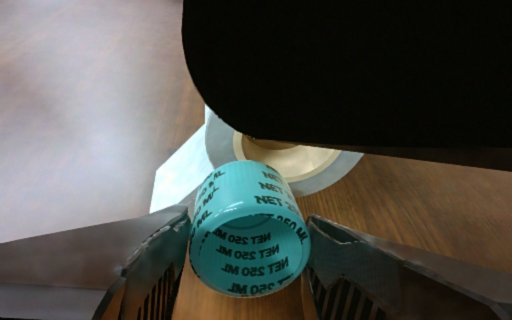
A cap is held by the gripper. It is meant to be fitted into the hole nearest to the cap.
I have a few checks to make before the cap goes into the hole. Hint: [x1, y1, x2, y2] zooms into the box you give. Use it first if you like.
[120, 10, 430, 320]
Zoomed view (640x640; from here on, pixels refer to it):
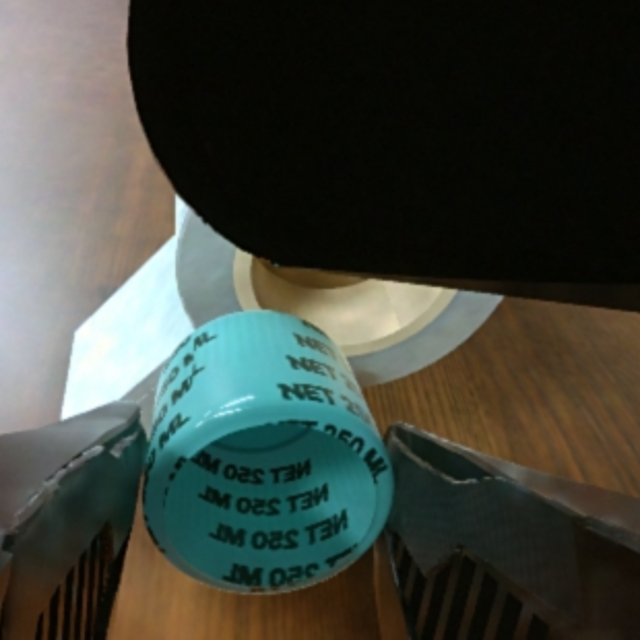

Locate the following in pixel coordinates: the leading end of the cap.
[255, 389]

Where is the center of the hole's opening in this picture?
[352, 268]

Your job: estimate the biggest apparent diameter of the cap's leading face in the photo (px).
188 px

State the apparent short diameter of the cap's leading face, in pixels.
157 px

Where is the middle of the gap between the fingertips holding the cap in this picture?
[261, 452]

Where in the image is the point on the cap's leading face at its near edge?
[233, 308]

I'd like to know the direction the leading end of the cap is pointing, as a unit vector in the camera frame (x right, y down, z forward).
[-0.11, -0.46, 0.88]

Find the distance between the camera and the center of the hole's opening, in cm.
12.2 cm

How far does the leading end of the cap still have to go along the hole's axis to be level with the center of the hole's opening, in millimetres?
13 mm

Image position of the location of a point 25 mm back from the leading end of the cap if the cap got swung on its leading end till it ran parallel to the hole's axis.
[270, 519]

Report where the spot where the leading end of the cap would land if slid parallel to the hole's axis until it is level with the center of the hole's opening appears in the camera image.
[248, 338]

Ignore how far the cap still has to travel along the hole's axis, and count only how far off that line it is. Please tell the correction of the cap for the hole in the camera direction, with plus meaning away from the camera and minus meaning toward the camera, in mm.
-10 mm

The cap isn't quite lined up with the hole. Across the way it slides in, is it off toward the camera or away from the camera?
away

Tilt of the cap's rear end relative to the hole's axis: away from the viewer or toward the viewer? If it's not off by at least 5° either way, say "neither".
toward

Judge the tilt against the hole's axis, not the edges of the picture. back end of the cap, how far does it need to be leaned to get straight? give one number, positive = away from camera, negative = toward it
+12°

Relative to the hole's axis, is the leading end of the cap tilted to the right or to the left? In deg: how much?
left, 2°

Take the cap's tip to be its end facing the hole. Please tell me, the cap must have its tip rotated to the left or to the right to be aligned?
To the right.
